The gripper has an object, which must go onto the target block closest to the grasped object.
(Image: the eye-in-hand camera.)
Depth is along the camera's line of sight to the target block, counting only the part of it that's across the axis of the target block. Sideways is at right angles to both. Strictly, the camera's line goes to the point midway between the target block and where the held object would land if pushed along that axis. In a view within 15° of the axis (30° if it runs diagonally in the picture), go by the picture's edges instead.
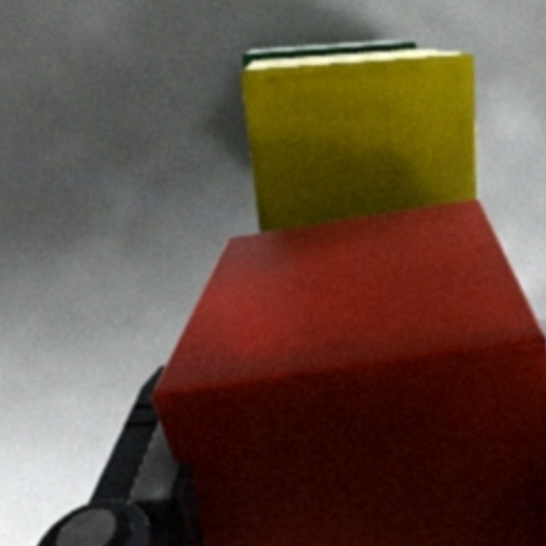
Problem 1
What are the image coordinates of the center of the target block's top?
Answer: (367, 177)

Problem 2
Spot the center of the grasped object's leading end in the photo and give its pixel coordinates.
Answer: (372, 326)

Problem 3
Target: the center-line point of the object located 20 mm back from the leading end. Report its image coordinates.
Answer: (374, 385)

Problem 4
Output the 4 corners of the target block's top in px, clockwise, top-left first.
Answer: (238, 69), (476, 52), (479, 271), (265, 295)

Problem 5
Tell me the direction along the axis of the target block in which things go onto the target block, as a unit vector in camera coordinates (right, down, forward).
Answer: [-0.14, -0.28, 0.95]

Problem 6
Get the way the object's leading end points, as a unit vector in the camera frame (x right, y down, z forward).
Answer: [-0.01, -0.38, 0.92]

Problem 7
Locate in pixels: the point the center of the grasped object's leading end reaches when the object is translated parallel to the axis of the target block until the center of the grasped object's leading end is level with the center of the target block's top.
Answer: (363, 295)

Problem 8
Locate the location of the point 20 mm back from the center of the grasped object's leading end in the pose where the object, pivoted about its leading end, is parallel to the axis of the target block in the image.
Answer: (388, 375)

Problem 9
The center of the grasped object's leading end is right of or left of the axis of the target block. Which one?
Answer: Left

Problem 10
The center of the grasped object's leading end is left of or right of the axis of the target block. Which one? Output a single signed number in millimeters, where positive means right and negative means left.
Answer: -11.1

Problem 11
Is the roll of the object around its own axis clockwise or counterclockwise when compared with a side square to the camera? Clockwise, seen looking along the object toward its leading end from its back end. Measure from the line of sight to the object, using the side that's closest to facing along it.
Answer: Counterclockwise

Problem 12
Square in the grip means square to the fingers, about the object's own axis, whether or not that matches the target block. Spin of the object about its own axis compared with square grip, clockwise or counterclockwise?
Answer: Counterclockwise

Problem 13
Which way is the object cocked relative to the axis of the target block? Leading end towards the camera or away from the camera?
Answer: Towards

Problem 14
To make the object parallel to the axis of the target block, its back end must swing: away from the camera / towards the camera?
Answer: Towards

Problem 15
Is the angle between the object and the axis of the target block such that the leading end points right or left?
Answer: Right

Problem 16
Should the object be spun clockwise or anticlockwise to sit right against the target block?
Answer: clockwise

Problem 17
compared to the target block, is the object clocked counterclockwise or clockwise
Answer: counterclockwise

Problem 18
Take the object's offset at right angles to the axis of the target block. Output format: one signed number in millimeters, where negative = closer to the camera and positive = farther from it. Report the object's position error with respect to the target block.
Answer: 25.4

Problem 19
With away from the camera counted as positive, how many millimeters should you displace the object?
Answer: -25.4 mm
